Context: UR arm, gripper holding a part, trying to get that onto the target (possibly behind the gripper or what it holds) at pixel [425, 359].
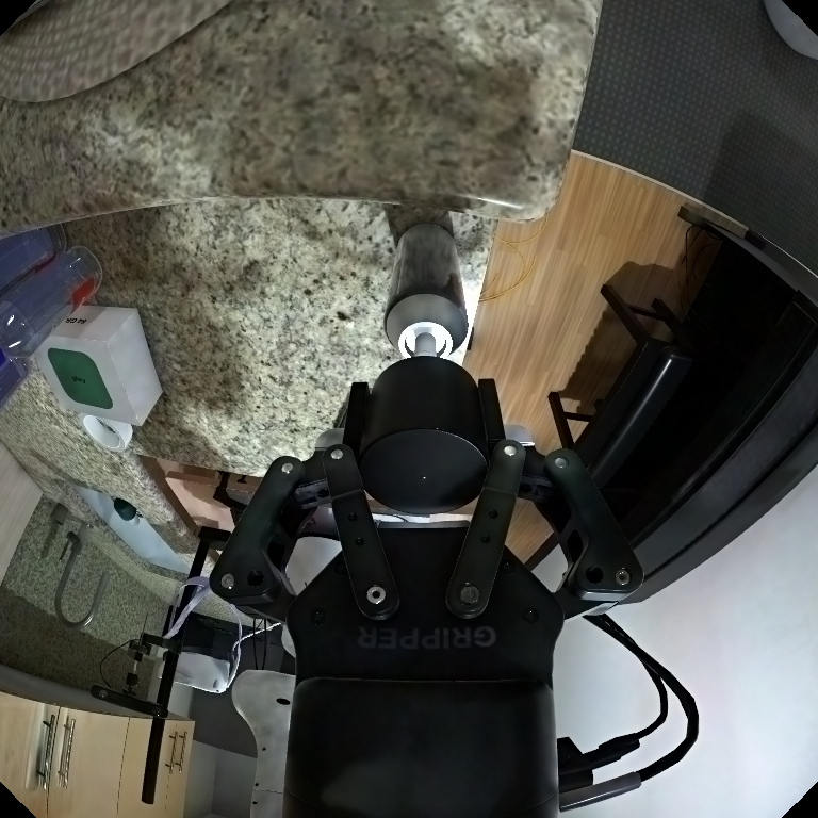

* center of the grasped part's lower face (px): [425, 402]
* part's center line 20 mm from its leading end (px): [424, 430]
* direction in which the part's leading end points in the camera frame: [0.05, -0.63, 0.77]
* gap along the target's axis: 32.2 mm
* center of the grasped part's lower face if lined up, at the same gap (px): [424, 401]
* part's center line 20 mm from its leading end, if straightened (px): [424, 433]
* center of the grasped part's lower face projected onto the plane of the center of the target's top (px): [426, 360]
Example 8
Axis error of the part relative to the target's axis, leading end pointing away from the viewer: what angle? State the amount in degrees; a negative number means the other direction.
6
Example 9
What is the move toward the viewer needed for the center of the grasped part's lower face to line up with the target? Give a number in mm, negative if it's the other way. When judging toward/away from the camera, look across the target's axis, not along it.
0.5
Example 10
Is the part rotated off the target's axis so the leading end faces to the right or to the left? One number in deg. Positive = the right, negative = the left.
0
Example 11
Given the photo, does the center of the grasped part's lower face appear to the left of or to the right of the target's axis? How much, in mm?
0.5 mm right
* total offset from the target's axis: 0.7 mm
